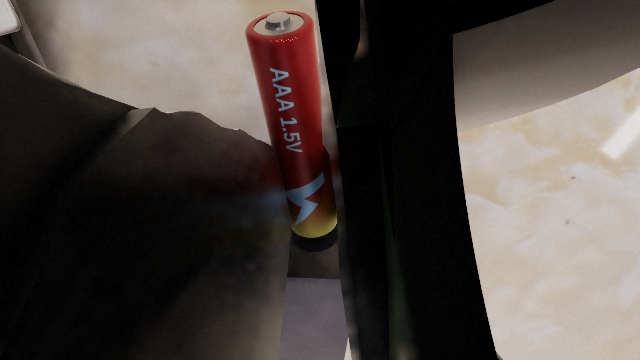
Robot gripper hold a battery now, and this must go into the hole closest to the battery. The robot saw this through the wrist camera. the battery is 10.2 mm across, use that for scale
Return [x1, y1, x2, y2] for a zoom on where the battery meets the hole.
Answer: [160, 50, 430, 320]
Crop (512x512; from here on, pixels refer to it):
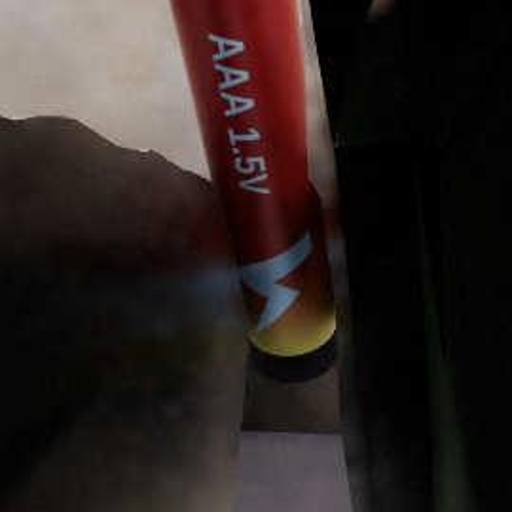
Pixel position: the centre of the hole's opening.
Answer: (291, 343)
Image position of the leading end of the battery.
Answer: (292, 324)
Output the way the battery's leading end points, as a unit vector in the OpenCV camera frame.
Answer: [0.11, 0.72, 0.68]
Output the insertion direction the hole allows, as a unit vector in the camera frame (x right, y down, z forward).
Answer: [-0.03, 0.70, 0.71]
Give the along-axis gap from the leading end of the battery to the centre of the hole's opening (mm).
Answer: 5.7
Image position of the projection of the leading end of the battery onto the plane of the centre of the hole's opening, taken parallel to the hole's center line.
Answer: (291, 355)
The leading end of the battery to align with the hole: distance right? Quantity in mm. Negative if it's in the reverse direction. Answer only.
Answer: -0.1
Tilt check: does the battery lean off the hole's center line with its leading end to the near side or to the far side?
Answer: Near side
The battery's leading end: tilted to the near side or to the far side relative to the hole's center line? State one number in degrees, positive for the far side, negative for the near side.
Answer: -2
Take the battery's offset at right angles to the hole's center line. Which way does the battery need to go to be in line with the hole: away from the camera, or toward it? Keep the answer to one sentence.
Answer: It needs to go away from the camera.
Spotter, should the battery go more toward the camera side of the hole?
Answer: No
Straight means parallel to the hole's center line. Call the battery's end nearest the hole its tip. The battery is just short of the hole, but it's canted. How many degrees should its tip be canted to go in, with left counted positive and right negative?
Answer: +8°
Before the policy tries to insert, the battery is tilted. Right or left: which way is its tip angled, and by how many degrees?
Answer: Right, 8 degrees
